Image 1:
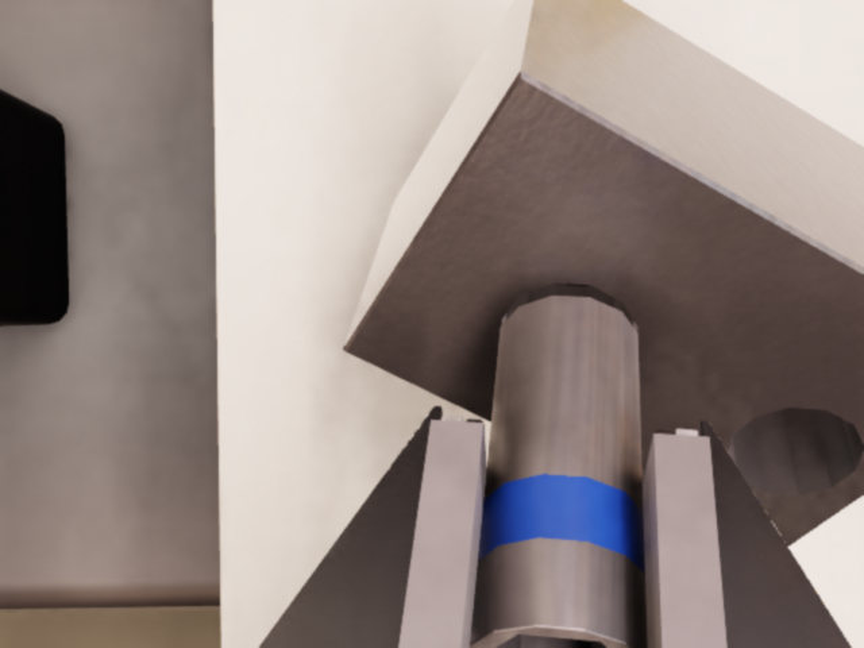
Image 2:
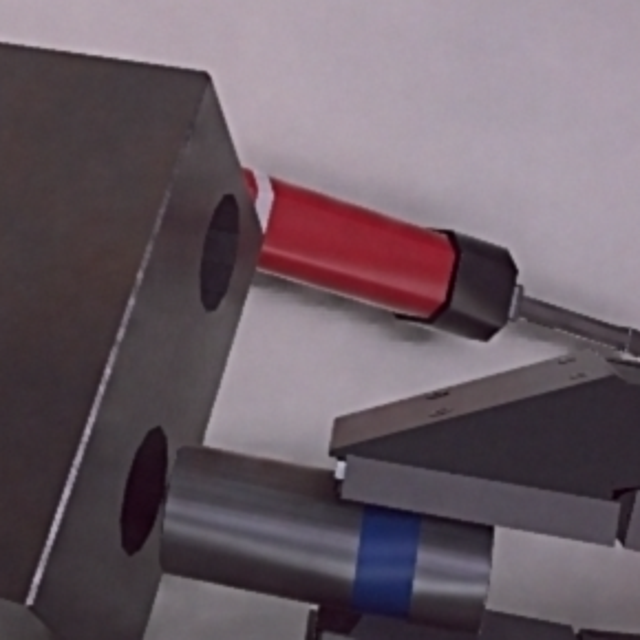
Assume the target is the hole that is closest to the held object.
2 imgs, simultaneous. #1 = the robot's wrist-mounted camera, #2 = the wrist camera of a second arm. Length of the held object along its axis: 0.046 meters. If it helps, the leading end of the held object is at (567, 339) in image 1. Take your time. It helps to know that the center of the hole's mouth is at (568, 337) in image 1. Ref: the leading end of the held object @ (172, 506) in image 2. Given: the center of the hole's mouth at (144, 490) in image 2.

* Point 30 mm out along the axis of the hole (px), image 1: (558, 491)
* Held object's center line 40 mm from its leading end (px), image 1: (558, 610)
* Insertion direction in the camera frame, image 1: [0.15, -0.64, 0.76]
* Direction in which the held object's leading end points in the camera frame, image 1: [0.12, -0.76, 0.64]
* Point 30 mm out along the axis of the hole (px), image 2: (334, 540)
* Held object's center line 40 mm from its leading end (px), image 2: (443, 559)
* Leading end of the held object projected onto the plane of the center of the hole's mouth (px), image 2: (134, 496)
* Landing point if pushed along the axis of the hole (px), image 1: (569, 312)
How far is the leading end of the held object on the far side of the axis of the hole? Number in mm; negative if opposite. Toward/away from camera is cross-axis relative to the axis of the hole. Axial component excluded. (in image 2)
-4.5
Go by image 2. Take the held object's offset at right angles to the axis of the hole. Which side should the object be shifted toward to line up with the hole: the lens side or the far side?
the far side
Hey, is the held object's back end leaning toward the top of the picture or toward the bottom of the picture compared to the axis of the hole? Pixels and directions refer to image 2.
Up
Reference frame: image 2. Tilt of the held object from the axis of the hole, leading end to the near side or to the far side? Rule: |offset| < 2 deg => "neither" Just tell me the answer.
Near side
